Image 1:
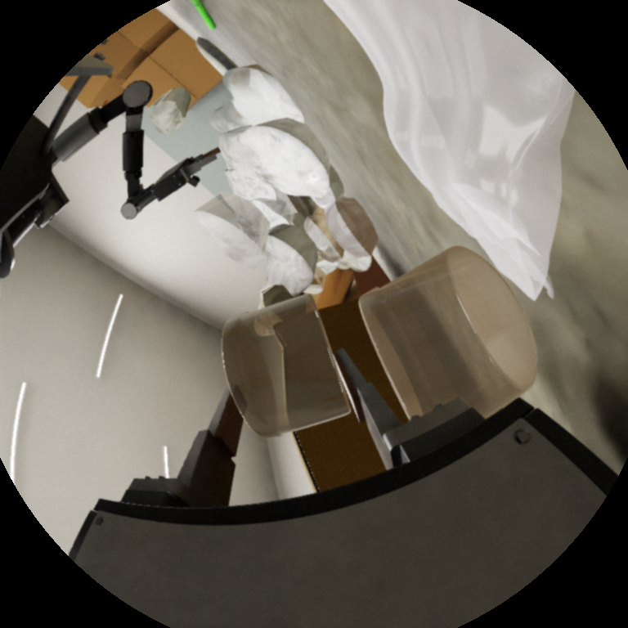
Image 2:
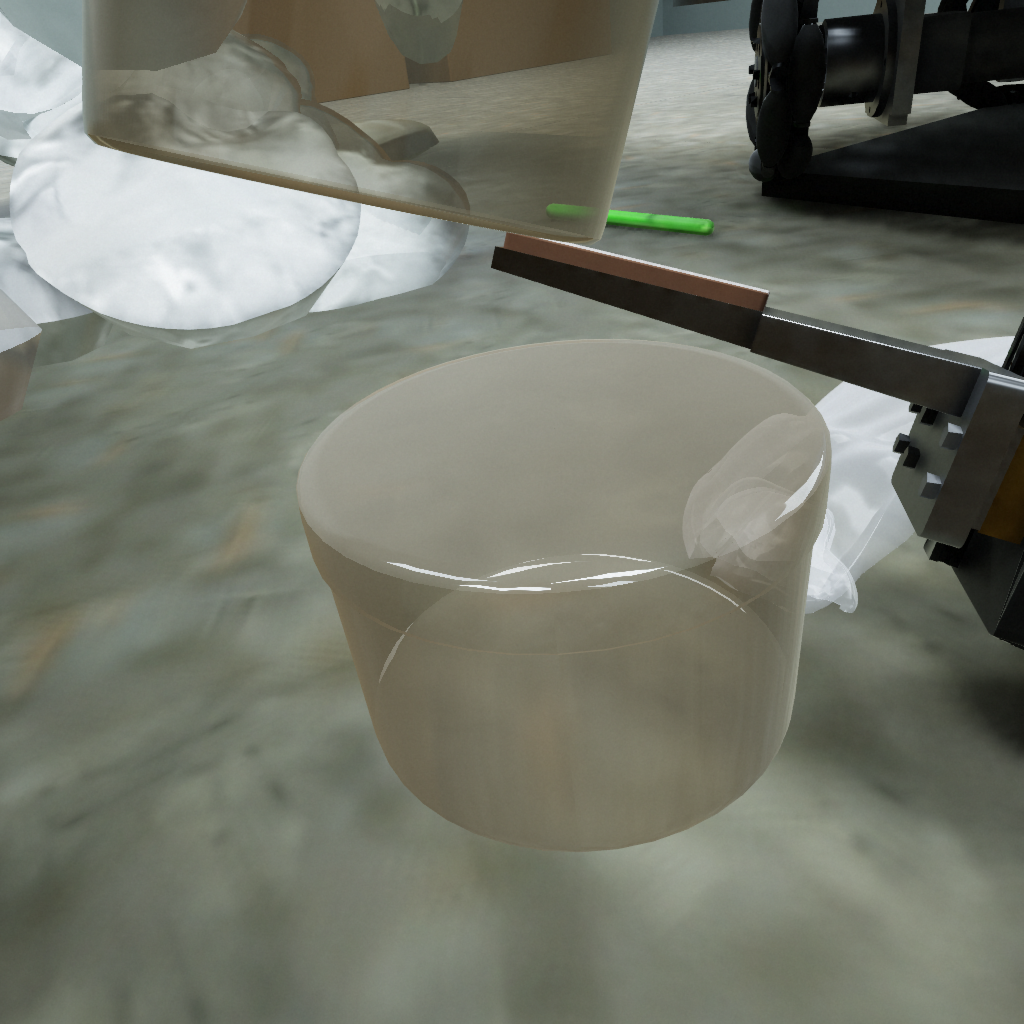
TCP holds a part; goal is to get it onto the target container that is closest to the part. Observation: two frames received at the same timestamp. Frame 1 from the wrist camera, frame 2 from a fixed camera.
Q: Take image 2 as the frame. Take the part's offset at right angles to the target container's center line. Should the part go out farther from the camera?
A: No
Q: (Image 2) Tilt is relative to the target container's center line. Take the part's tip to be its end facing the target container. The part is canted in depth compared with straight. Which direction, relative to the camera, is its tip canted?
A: Toward the camera
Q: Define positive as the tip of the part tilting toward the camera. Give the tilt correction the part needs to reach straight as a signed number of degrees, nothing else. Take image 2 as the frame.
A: -10
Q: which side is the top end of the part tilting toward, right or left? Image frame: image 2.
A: right
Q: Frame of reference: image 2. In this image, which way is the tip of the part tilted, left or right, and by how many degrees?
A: Left, 18 degrees
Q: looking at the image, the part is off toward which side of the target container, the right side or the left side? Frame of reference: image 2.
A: the left side
